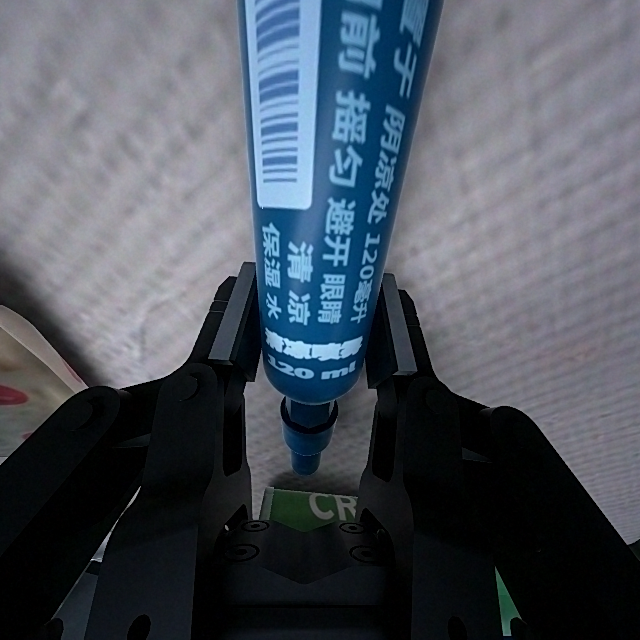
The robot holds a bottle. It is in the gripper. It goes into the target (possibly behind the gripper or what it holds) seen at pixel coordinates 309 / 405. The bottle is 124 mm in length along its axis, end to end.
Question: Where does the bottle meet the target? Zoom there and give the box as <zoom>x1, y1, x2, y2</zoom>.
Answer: <zoom>150, 260, 410, 520</zoom>
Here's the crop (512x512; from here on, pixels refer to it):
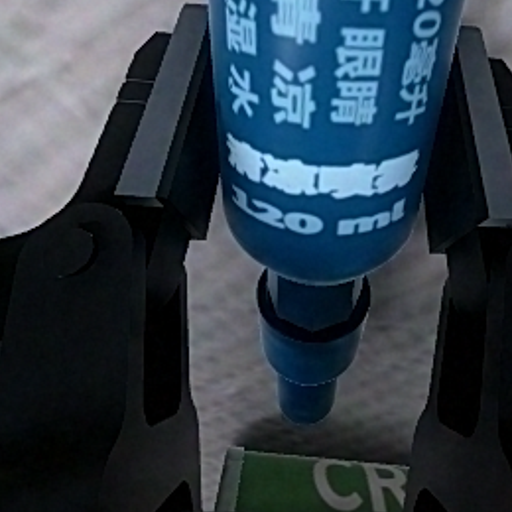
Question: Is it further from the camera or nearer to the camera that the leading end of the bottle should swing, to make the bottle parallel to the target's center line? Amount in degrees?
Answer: 0°
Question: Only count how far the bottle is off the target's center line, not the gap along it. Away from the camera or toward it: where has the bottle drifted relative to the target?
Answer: Toward it
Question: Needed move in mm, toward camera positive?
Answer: -1.7 mm
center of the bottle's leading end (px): [314, 287]
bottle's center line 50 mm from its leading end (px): [328, 96]
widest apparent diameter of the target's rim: 96 px
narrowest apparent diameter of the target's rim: 82 px
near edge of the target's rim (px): [311, 333]
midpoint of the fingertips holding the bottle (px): [329, 68]
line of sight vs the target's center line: 39°
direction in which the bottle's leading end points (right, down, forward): [-0.07, 0.89, 0.45]
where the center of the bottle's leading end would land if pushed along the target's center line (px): [314, 293]
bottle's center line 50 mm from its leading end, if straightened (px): [328, 95]
